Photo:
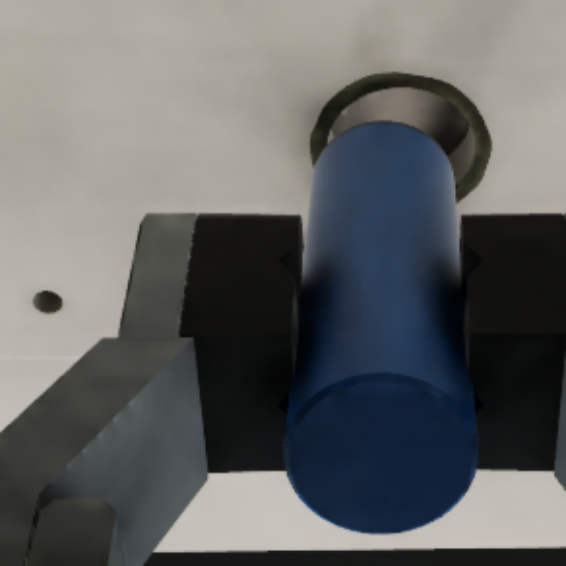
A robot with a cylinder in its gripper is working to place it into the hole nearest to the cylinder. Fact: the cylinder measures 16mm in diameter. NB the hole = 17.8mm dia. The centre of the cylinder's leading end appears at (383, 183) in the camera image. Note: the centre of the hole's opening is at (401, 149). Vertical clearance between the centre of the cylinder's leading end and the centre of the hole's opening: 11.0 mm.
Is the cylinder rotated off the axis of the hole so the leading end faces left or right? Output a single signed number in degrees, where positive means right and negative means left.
0
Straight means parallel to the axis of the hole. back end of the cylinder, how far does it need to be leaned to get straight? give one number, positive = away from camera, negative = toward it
+10°
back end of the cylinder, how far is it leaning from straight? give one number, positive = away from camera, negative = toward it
-10°
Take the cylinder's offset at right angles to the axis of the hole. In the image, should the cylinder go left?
No
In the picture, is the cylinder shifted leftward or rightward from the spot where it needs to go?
It's shifted leftward.
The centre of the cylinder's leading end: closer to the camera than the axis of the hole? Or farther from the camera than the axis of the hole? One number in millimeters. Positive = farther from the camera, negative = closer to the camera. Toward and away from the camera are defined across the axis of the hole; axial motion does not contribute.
-3.4
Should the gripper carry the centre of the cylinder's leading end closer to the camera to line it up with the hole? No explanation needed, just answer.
No
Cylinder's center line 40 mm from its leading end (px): (382, 394)
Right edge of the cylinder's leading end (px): (454, 182)
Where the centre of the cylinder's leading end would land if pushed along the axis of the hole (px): (382, 127)
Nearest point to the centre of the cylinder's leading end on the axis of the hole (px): (402, 206)
